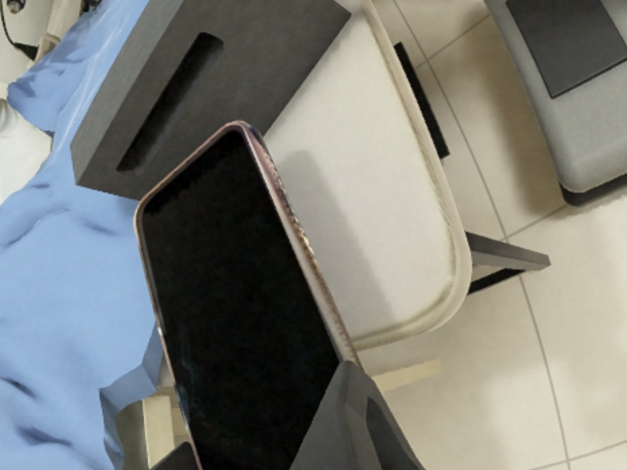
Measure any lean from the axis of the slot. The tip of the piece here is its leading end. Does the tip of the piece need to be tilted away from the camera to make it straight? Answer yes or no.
yes
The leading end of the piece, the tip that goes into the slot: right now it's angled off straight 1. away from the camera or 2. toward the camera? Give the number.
2
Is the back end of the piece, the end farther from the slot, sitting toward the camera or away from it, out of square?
Away from it
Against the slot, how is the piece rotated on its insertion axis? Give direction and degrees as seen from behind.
Clockwise 10°
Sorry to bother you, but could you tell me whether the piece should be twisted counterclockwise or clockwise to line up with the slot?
Counterclockwise
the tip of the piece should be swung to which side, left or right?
left
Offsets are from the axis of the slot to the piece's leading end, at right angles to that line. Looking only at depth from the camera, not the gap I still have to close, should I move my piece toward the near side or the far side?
Toward the near side.
